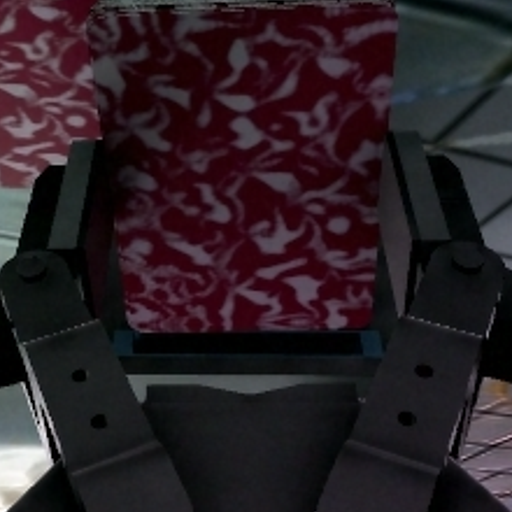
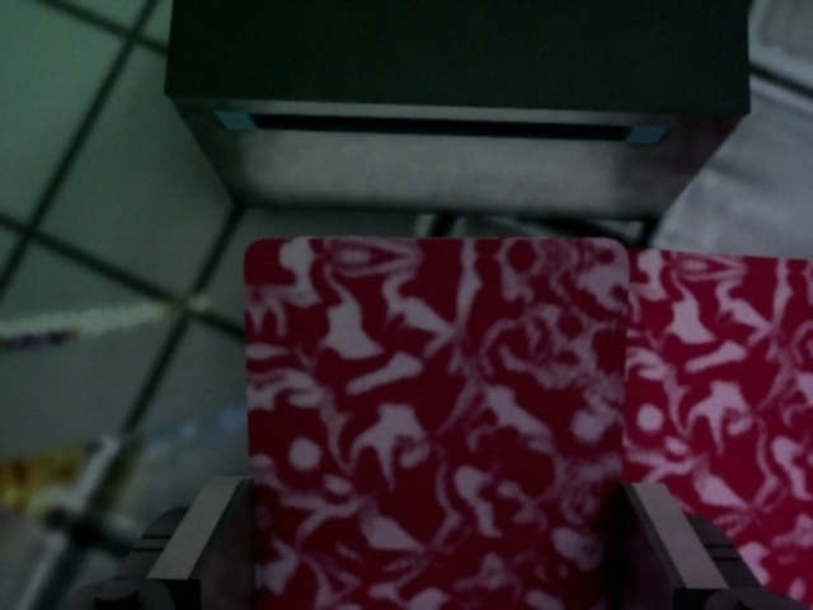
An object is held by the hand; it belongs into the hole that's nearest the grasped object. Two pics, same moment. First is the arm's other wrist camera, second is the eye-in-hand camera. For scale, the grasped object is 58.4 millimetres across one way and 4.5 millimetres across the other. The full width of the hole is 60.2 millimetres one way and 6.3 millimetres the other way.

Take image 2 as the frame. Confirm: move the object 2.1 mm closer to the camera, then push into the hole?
Not yet. That move goes the wrong way. Tilt the object's rear end 20° closer to the camera, pivoting on its leading end. Move the object 2.1 mm farther from the camera. Then slide it straight in.
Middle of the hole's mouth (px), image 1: (246, 343)
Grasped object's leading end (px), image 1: (247, 324)
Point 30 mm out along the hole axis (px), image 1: (249, 297)
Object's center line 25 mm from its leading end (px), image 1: (246, 250)
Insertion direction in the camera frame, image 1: [0.04, 0.50, 0.86]
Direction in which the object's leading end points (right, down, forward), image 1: [0.06, 0.77, 0.64]
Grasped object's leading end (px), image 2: (436, 236)
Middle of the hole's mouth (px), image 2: (439, 127)
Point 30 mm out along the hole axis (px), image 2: (432, 313)
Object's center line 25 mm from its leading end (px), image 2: (435, 396)
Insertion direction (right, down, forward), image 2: [0.04, -0.98, 0.20]
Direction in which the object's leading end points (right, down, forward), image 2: [0.00, -0.99, -0.15]
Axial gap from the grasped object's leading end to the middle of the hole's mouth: 18.5 mm
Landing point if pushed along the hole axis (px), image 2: (441, 122)
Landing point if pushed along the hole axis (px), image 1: (246, 351)
